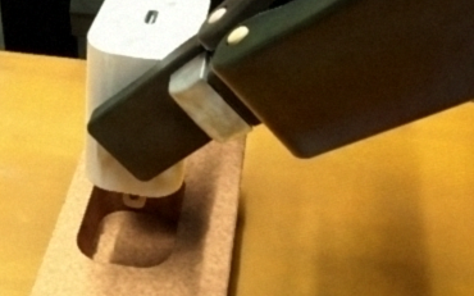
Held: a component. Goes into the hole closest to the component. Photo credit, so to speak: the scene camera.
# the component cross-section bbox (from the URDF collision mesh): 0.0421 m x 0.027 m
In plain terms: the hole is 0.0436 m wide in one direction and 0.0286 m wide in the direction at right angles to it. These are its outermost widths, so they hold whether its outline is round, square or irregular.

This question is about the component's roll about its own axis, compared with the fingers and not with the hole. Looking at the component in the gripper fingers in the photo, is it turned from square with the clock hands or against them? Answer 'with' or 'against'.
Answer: with
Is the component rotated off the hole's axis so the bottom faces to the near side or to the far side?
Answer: near side
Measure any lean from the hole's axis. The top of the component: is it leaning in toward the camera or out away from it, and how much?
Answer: Out away from the camera, 5 degrees
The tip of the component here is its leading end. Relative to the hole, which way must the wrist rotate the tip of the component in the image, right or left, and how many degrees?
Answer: Right, 3 degrees
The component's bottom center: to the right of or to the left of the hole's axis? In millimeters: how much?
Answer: right, 2 mm
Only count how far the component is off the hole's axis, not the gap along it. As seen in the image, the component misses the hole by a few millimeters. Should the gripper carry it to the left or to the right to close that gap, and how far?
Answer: To the left, 2 mm
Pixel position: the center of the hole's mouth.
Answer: [132, 211]
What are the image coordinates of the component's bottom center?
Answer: [137, 192]
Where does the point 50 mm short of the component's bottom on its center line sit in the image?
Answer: [149, 43]
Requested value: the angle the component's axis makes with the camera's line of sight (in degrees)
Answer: 51°
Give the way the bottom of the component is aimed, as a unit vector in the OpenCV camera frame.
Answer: [-0.01, 0.81, 0.58]
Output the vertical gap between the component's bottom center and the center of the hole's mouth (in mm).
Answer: 8 mm
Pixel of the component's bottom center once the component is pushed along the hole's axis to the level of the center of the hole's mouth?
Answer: [137, 211]
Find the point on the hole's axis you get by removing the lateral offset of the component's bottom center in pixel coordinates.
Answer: [132, 192]
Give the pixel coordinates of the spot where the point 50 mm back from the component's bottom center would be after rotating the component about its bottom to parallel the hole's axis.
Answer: [138, 51]
